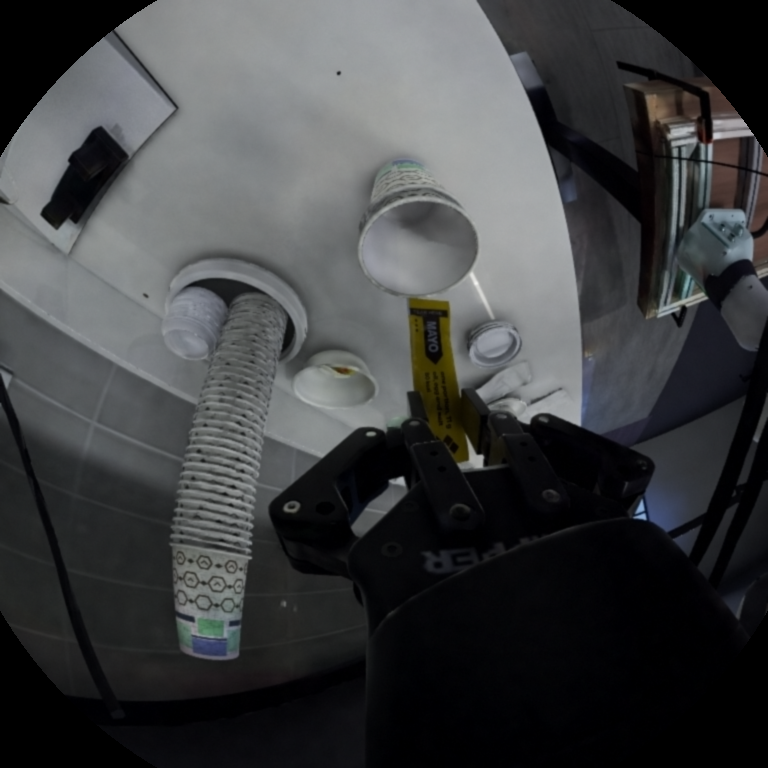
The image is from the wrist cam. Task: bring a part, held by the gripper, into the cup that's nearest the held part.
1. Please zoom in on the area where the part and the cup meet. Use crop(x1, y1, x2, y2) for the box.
crop(220, 120, 580, 480)
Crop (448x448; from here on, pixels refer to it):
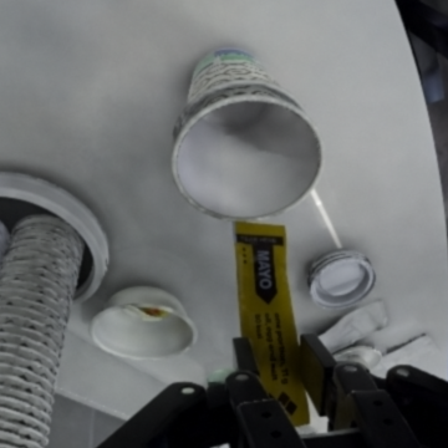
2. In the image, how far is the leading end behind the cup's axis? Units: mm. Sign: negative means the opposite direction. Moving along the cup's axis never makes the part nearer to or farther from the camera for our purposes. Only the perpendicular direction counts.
+17
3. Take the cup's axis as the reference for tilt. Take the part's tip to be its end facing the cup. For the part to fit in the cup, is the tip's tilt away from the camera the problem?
No
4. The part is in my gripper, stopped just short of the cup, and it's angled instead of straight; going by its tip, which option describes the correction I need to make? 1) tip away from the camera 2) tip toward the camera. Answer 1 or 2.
1
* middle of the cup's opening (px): (249, 165)
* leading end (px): (258, 222)
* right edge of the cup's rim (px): (320, 153)
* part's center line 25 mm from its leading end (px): (263, 260)
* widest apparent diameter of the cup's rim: 145 px
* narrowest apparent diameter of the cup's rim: 116 px
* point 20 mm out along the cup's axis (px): (253, 186)
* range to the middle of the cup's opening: 22.7 cm
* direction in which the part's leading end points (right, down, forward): [-0.03, -0.92, 0.39]
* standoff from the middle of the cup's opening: 32 mm
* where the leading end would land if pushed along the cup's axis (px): (251, 187)
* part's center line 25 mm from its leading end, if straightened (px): (264, 256)
